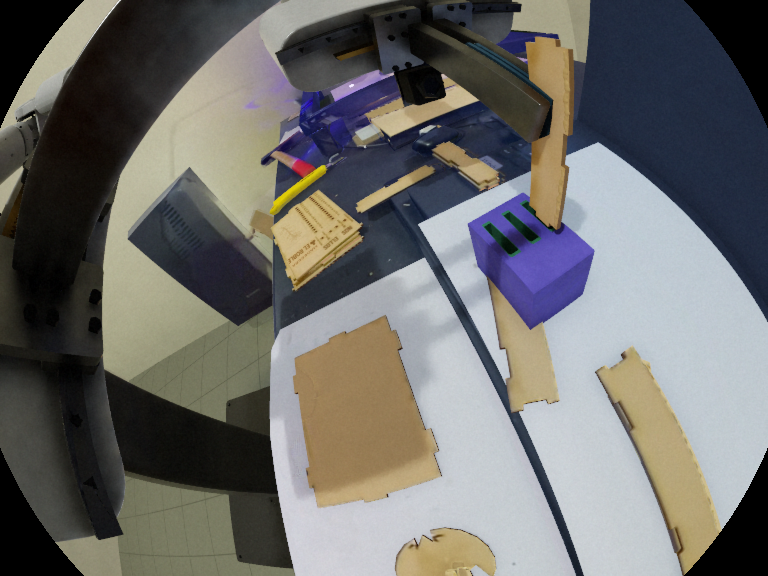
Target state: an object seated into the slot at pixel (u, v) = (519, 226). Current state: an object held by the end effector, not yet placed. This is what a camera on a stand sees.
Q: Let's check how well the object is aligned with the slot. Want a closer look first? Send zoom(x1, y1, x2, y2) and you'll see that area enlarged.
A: zoom(430, 60, 690, 320)
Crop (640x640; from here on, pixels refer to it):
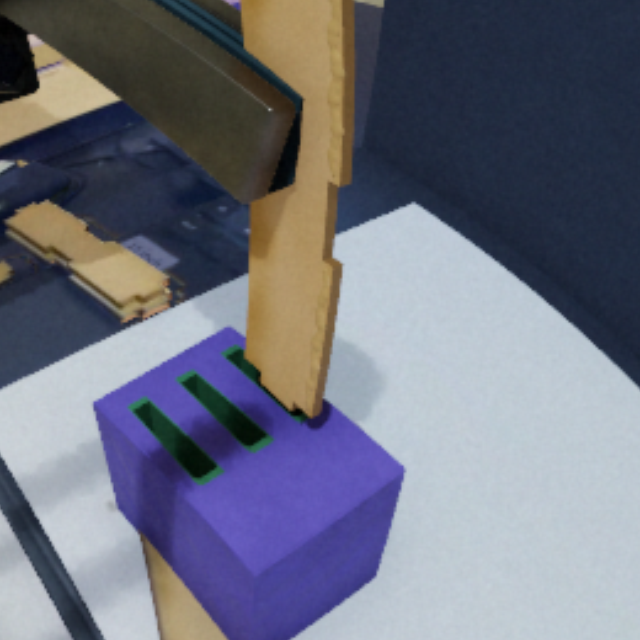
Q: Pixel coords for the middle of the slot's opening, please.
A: [220, 408]
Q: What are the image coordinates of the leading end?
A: [280, 394]
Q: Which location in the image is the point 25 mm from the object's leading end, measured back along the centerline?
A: [291, 285]
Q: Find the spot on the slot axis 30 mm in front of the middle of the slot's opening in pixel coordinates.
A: [209, 286]
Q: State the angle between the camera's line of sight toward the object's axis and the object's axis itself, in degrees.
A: 51
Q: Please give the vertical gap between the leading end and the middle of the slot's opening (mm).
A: 3.2
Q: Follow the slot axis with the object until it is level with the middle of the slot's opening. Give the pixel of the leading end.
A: [280, 406]
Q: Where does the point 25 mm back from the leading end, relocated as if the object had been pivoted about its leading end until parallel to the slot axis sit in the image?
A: [278, 290]
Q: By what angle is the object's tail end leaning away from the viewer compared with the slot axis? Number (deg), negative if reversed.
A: 4
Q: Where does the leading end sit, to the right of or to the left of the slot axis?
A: right
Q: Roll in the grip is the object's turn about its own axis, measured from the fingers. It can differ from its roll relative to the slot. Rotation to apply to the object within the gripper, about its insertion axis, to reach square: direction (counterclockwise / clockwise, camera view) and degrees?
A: counterclockwise, 4°
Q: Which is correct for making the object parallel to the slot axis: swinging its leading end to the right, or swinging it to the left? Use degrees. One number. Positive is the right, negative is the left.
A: 6
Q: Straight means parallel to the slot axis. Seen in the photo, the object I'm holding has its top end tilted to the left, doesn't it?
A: No
